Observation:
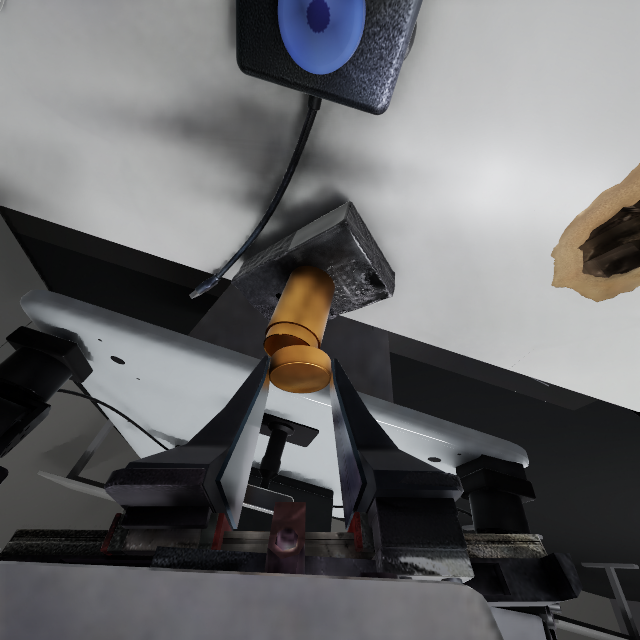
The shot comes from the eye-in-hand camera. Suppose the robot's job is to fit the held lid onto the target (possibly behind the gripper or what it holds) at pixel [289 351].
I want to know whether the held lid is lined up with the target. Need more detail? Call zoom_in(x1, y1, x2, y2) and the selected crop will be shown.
zoom_in(200, 280, 340, 420)
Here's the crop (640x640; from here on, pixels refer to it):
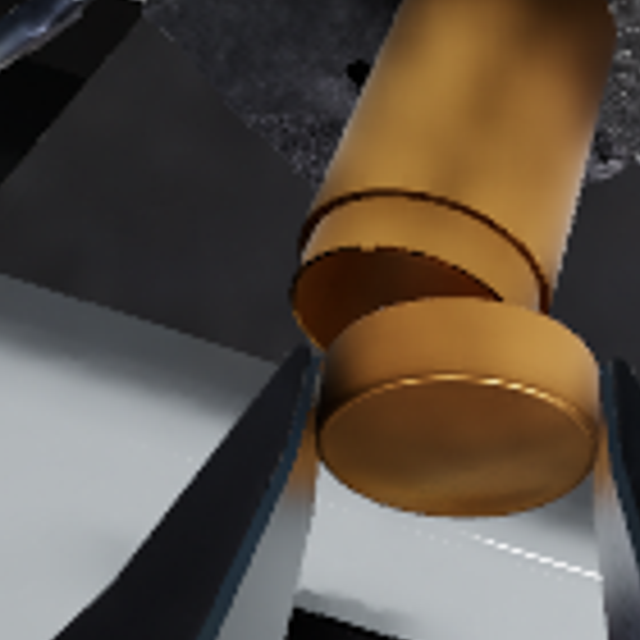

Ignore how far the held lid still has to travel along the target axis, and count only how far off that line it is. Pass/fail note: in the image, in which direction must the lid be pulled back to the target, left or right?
Left

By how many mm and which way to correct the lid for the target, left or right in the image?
8 mm left

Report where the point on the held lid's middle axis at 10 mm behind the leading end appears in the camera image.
(457, 452)

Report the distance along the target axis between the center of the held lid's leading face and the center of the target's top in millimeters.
6 mm

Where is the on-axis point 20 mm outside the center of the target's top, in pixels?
(359, 464)

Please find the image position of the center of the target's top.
(407, 325)

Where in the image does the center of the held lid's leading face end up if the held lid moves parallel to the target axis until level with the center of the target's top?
(473, 341)

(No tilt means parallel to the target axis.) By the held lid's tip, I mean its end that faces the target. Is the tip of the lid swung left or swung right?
It's swung left.

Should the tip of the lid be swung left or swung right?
It should be swung right.

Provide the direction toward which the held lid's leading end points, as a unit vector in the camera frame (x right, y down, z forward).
[0.00, -0.74, 0.67]

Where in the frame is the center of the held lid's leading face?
(461, 379)

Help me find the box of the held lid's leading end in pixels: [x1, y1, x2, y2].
[322, 297, 598, 449]
